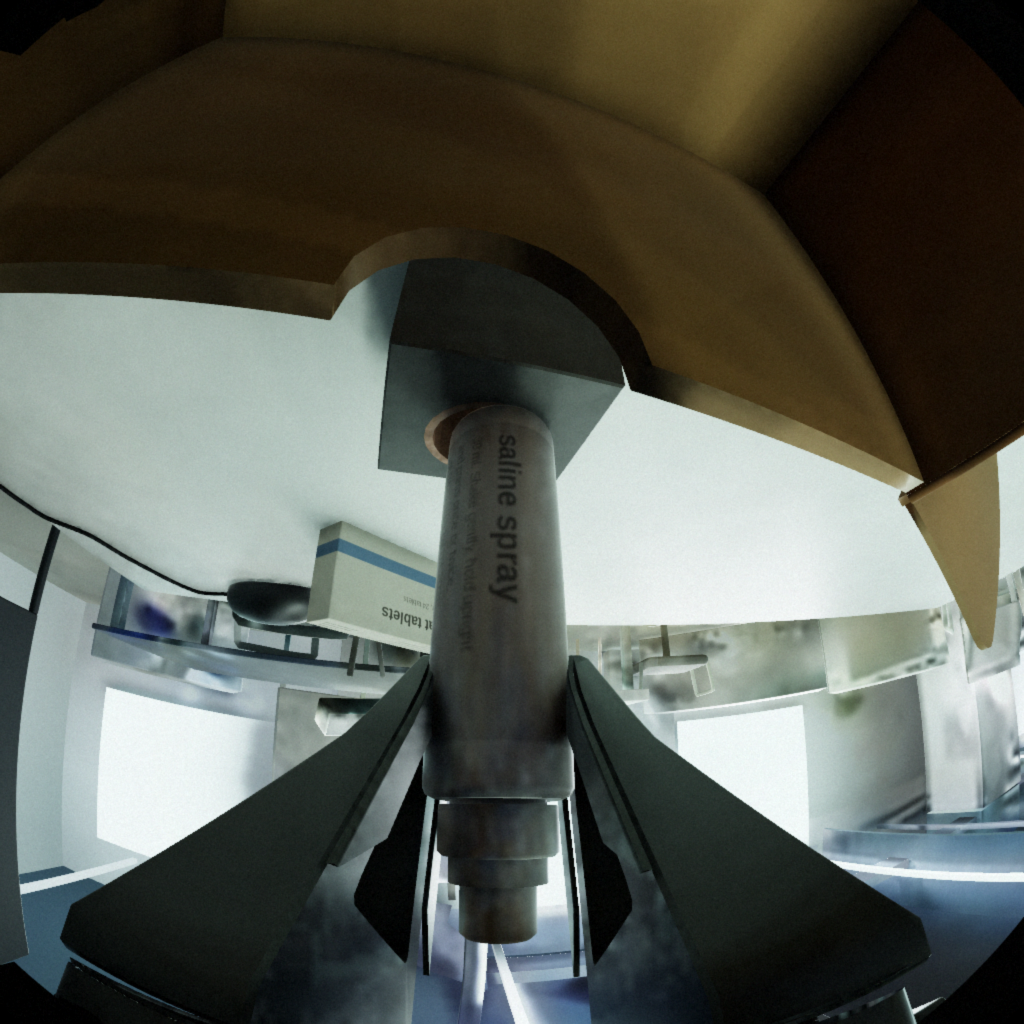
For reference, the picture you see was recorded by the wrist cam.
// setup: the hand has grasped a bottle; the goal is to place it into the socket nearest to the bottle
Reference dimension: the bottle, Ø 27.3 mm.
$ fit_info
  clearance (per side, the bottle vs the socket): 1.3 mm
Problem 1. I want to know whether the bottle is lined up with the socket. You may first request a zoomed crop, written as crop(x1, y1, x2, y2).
crop(320, 360, 830, 870)
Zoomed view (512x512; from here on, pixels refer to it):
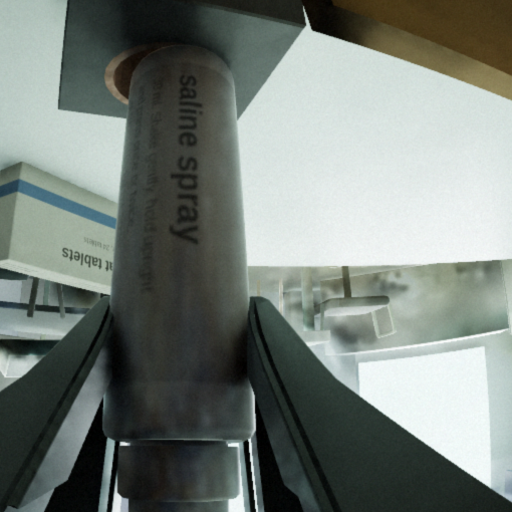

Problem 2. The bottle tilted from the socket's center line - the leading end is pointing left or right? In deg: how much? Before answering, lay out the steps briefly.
Leading end at (182, 79)
50 mm back along its center line: (180, 250)
If it were straight, that would be at (179, 264)
The difference has a component of 0.7 px left
At about 4.62 px/mm, that's 0.7 / 4.62 = 0.2 mm
Its tail end leans asin(0.2 / 50) = 0° that way
Final answer: 0°

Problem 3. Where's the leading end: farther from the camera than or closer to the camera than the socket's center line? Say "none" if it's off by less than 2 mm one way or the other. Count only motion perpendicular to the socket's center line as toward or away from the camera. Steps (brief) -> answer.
Leading end at (182, 79), socket at (166, 81)
Gap along the axis ≈ 2.2 mm
Pushed straight in, it lands at (182, 73)
Its miss has a component of 9.2 px closer to the camera
Scale that way ≈ 2.09 px/mm
Offset = 9.2 / 2.09 = 4.4 mm
Final answer: closer

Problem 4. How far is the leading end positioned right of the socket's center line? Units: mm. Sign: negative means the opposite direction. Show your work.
Leading end at (182, 79), socket at (166, 81)
Gap along the axis ≈ 2.2 mm
Pushed straight in, it lands at (182, 73)
Its miss has a component of 15.3 px right
Scale that way ≈ 3.64 px/mm
Offset = 15.3 / 3.64 = 4.2 mm
Final answer: 4.2

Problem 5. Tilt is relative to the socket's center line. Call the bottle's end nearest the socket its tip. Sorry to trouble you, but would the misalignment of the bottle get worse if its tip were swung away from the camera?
Yes

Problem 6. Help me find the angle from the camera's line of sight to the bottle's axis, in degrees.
45°

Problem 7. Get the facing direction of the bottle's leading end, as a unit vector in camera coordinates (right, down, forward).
[0.00, -0.80, 0.60]

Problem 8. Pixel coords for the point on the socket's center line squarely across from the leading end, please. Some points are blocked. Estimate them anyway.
(166, 88)
